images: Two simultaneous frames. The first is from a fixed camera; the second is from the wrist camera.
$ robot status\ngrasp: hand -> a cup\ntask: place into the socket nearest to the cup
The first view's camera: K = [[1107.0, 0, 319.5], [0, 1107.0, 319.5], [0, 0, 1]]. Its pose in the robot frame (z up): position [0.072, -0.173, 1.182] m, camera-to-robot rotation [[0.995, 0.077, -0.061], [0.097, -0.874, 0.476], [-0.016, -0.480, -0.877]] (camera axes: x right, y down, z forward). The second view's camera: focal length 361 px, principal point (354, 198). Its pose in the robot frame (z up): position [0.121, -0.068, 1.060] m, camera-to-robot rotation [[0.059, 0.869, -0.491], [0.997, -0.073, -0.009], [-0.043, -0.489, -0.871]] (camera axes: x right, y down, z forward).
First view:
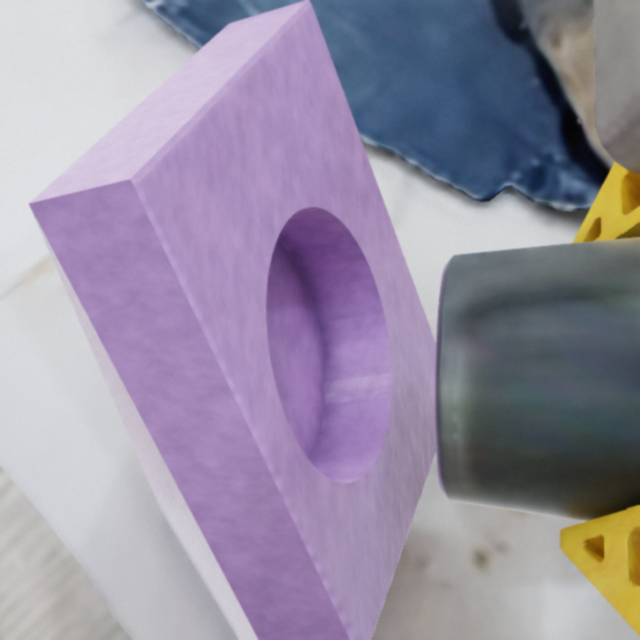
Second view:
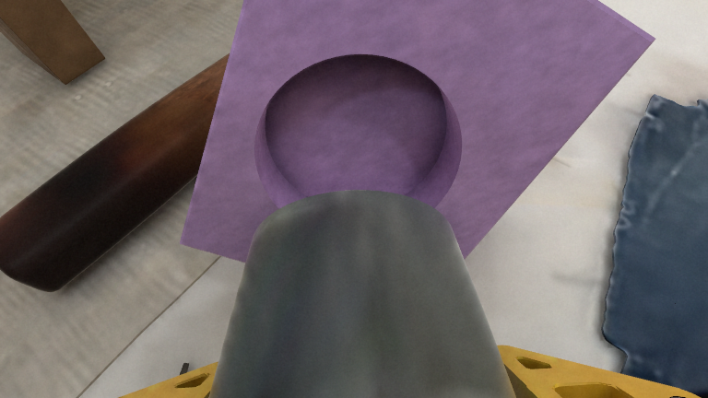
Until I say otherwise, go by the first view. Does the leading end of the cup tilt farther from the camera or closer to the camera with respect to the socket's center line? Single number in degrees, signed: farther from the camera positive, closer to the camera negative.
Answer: -15.1
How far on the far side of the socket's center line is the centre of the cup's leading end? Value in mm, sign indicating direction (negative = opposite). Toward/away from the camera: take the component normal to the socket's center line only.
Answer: +11.4
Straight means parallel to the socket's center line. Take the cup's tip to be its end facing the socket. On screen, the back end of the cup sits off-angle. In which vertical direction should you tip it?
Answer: Up
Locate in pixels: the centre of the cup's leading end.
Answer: (445, 377)
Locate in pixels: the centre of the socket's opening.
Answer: (335, 343)
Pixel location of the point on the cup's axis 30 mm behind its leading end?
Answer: (591, 380)
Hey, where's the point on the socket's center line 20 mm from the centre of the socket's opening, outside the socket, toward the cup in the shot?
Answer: (424, 330)
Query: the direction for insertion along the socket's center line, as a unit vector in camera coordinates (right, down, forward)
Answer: [-0.89, 0.14, 0.44]
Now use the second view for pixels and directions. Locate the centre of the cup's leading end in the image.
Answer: (353, 247)
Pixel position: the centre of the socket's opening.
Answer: (358, 161)
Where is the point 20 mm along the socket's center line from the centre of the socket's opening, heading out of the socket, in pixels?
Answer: (362, 202)
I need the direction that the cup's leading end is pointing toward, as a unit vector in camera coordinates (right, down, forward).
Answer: [-0.04, -0.79, 0.61]
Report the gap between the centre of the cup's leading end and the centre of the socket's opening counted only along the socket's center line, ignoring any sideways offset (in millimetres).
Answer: 18.9 mm
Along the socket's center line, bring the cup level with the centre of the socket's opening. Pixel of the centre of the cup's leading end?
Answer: (351, 205)
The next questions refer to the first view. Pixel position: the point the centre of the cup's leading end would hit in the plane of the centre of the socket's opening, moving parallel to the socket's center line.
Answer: (364, 387)
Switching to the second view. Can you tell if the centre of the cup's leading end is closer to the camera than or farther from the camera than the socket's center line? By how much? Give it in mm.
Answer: Farther, 14.9 mm
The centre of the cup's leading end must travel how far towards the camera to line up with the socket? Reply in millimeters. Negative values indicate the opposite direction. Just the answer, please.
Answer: +14.9
